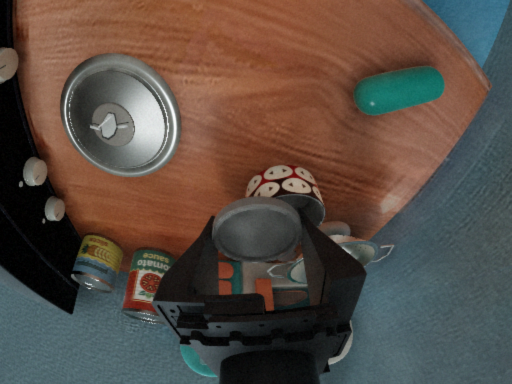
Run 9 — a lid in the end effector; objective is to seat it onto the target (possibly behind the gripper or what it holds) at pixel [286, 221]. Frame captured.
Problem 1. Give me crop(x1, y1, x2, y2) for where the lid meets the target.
crop(110, 80, 380, 350)
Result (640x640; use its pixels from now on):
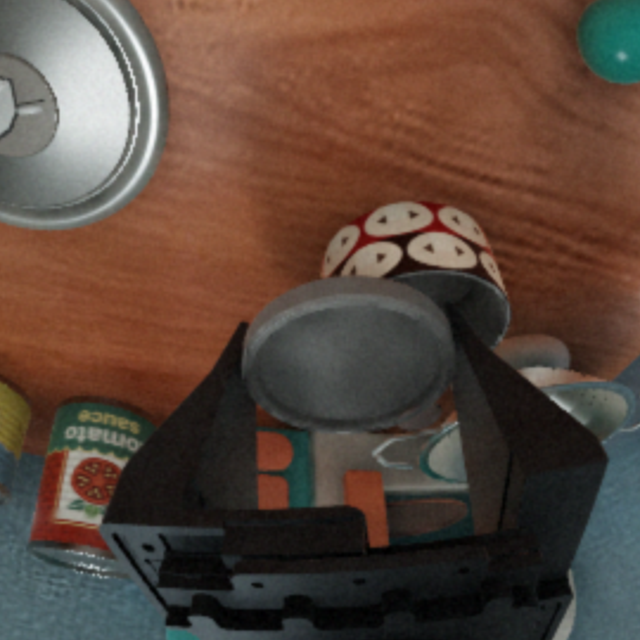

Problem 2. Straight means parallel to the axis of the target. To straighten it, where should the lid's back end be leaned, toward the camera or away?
It should be leaned away from the camera.

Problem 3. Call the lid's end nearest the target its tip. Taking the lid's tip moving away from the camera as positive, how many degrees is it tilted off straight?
7°

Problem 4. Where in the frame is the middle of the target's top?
[419, 334]

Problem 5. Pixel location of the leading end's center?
[348, 354]

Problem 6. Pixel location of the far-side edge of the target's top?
[421, 382]

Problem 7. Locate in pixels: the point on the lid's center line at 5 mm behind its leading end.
[349, 366]

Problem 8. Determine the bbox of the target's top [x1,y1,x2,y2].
[324, 269, 511, 384]

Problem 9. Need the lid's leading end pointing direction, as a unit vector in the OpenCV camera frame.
[-0.05, -0.63, 0.78]

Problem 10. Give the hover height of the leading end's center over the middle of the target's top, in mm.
6 mm

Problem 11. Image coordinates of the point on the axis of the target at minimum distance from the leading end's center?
[422, 349]

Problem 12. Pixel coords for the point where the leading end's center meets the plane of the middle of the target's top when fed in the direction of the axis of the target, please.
[347, 339]
